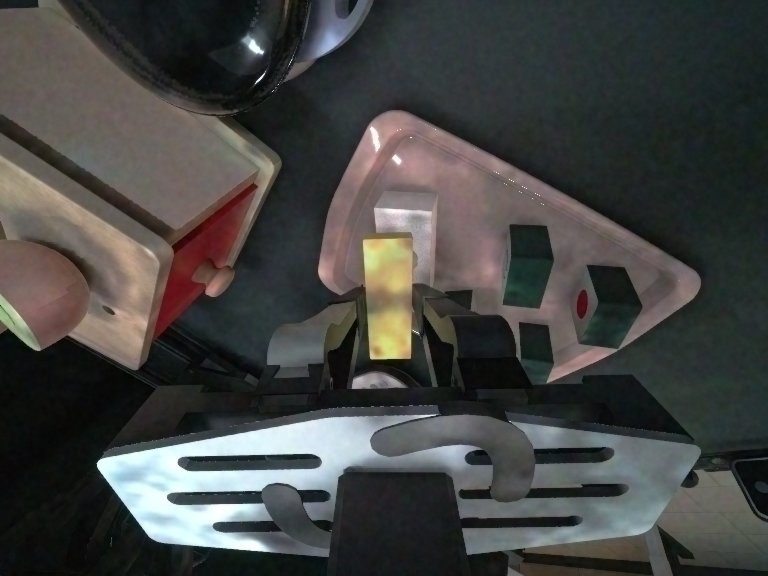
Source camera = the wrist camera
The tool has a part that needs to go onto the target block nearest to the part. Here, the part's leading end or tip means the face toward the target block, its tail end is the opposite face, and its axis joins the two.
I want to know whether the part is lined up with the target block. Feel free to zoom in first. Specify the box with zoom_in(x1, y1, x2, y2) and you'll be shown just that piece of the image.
zoom_in(300, 220, 460, 380)
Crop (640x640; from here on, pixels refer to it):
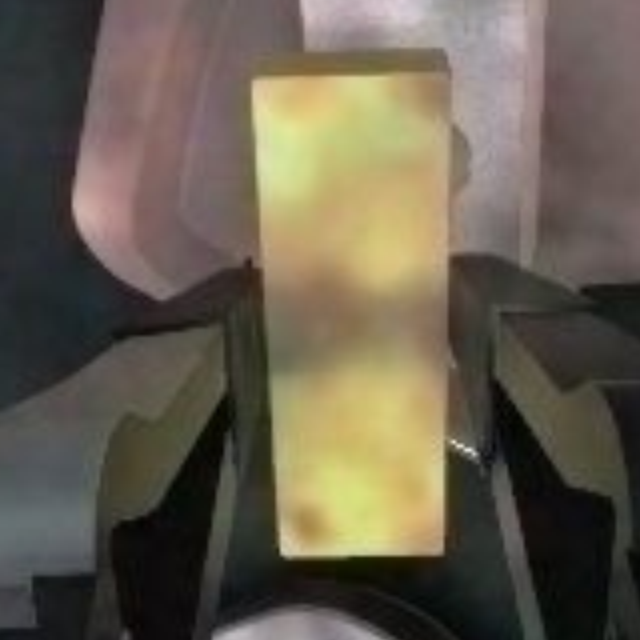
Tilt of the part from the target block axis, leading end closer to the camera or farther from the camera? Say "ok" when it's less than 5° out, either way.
farther
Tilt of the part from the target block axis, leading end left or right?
left
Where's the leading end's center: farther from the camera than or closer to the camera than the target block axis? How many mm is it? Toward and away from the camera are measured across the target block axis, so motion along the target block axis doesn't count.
0.2 mm closer
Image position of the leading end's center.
[356, 305]
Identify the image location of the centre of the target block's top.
[412, 158]
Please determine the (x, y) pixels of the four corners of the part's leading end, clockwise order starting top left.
[255, 52], [447, 47], [440, 514], [282, 517]
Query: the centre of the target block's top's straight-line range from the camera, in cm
20.8 cm
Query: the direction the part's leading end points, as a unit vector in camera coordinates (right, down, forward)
[0.01, -0.48, 0.88]
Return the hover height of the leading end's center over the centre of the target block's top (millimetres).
35.9
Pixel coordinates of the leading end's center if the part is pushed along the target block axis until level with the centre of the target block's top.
[411, 157]
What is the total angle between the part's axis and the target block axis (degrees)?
20
